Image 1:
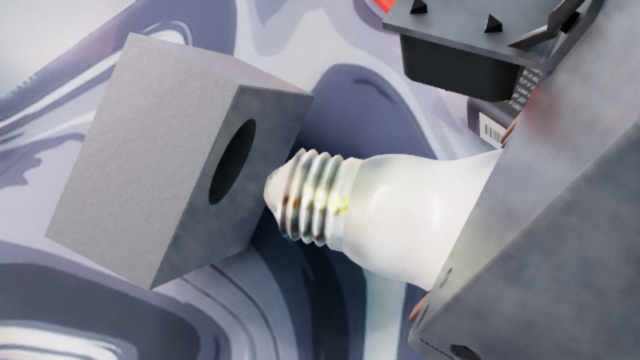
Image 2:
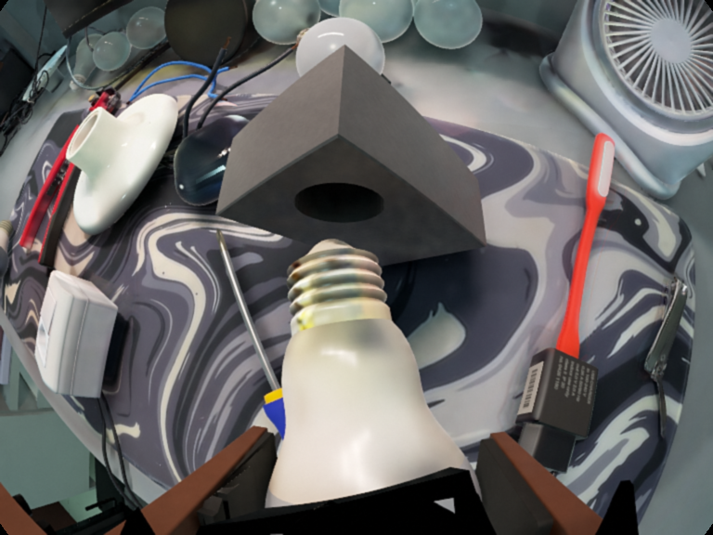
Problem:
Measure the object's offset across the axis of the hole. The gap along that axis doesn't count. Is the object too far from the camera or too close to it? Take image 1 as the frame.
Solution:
Too close to the camera, by 1.2 mm.
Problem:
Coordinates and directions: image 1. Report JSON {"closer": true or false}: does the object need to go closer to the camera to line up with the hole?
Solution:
{"closer": false}
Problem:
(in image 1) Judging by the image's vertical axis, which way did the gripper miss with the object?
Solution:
Down
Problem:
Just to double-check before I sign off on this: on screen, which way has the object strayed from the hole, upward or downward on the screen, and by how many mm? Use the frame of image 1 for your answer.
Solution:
Downward, 1.9 mm
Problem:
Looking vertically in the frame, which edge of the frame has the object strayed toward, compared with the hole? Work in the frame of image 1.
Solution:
The bottom edge
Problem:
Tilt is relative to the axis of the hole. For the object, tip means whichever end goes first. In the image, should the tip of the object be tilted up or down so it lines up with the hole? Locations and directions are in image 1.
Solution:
up
